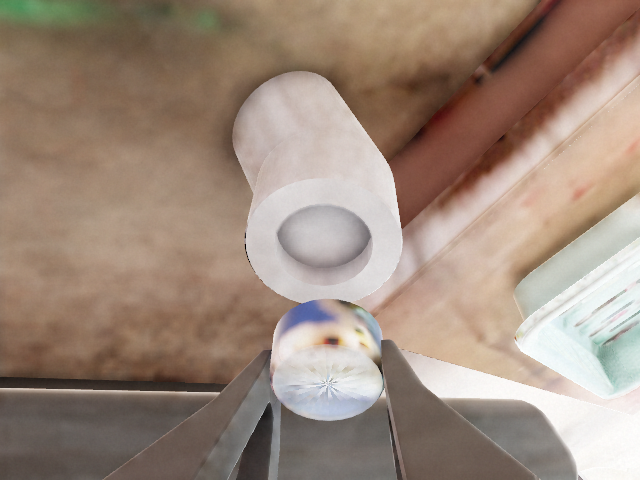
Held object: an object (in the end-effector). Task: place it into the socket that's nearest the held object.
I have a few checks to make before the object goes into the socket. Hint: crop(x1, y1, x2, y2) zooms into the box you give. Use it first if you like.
crop(120, 130, 450, 460)
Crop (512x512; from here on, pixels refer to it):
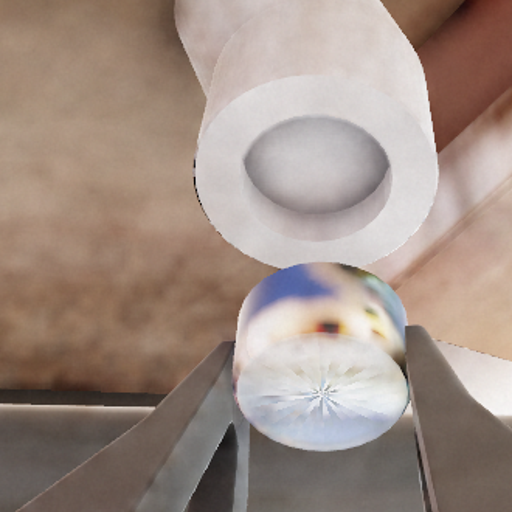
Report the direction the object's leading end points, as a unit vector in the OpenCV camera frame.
[0.02, -0.56, 0.83]
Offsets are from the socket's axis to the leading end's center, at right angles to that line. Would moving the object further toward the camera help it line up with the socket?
Yes
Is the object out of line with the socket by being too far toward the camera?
No
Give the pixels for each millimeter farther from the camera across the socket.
4.1
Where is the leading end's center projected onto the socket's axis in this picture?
(310, 291)
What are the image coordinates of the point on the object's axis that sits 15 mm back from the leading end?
(321, 390)
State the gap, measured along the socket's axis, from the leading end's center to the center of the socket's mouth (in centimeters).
3.33 cm
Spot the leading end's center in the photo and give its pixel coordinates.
(322, 326)
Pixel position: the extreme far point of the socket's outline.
(313, 241)
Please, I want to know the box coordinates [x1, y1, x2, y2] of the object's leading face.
[238, 262, 406, 385]
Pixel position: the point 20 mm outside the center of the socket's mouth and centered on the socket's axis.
(312, 243)
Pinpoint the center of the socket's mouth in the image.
(315, 181)
